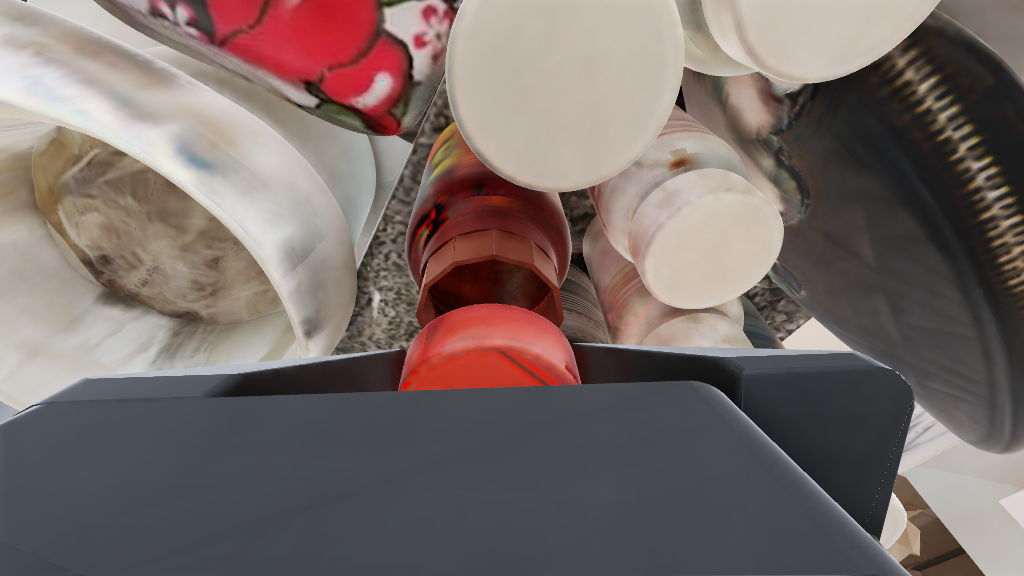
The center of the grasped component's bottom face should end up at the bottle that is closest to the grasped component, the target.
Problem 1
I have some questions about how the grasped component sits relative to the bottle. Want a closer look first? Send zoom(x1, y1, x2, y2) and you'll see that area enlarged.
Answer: zoom(390, 230, 640, 480)
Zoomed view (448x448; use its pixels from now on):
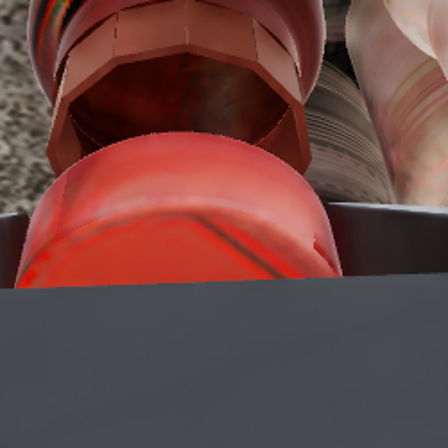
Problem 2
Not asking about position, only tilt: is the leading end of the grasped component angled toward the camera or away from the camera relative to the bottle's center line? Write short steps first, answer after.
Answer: If it were straight, the grasped component would be seen about 47° from end-on
It's seen about 44° from end-on
Its back end leans 47 - 44 = 3° toward the camera, so its leading end points away from the camera
Answer: Away
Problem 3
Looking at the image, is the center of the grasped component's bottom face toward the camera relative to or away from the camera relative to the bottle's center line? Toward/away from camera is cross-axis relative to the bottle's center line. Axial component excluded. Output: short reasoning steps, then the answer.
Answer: Leading end at (180, 252), bottle at (180, 156)
Gap along the axis ≈ 9.3 mm
Pushed straight on, it lands at (180, 209)
Its miss has a component of 53.2 px away from the camera
Scale that way ≈ 4.64 px/mm
Offset = 53.2 / 4.64 = 11.5 mm
Answer: Away
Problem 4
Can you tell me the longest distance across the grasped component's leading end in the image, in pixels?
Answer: 303 px
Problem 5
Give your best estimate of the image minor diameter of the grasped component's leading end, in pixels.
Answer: 224 px
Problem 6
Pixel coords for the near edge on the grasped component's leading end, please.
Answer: (179, 127)
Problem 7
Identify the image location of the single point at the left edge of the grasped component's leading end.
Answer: (26, 255)
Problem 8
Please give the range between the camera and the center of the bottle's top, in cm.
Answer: 12.4 cm
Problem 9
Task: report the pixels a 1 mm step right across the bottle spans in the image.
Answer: 6.4
